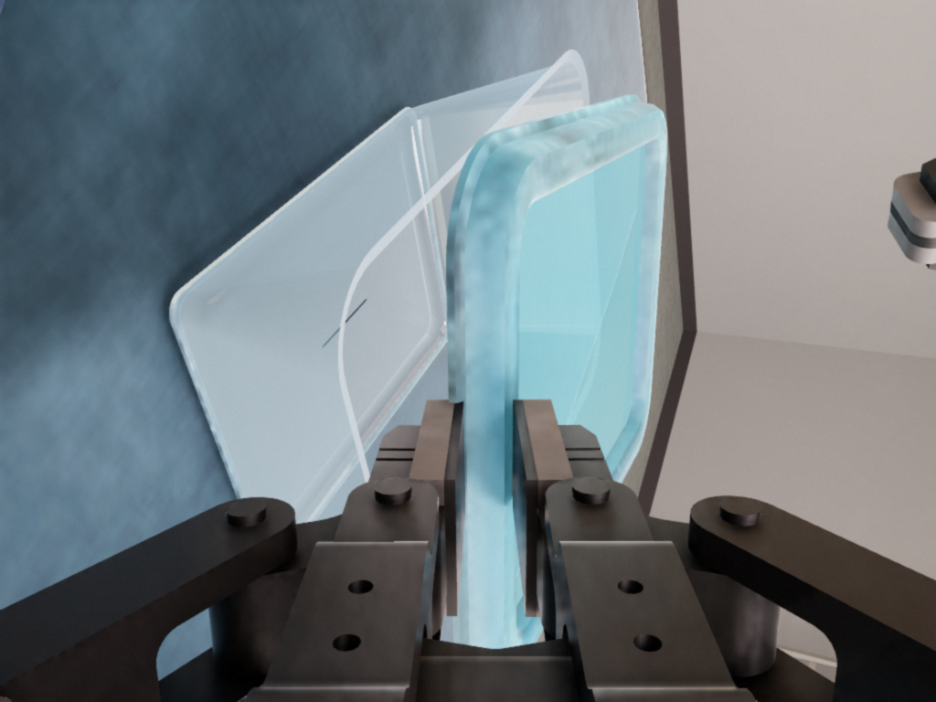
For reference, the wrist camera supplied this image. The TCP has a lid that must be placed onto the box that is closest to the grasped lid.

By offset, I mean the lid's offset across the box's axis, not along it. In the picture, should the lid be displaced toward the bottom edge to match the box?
Yes
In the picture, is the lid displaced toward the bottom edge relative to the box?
No
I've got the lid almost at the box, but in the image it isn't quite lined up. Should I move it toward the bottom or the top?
bottom
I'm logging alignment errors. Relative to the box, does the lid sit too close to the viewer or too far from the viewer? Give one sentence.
It sits too far from the viewer.
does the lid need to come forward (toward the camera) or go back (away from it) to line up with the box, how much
forward, 9.4 mm
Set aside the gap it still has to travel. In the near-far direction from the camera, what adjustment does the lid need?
Move it nearer the camera.
